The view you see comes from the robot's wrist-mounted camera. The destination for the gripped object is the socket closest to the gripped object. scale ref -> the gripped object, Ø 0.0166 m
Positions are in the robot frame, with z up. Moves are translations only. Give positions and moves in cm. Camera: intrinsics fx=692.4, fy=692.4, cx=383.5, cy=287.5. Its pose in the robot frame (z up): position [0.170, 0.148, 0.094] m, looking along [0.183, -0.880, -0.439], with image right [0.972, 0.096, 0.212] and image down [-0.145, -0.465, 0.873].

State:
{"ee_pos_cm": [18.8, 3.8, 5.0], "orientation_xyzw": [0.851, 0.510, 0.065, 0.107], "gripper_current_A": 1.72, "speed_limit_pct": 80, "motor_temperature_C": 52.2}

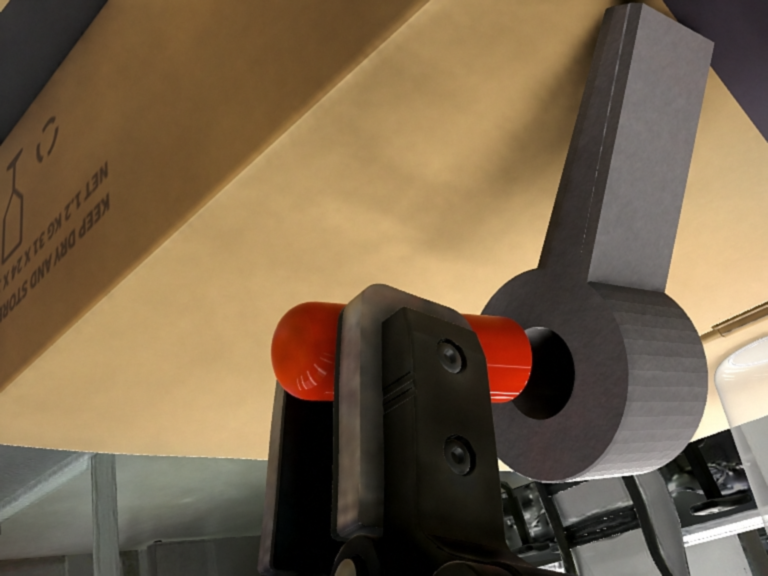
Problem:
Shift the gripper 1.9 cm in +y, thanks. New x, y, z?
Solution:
[18.8, 5.7, 5.0]

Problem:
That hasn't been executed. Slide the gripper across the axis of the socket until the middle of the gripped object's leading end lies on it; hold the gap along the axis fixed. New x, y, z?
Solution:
[18.9, 4.0, 5.4]

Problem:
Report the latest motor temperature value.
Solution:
52.2 C
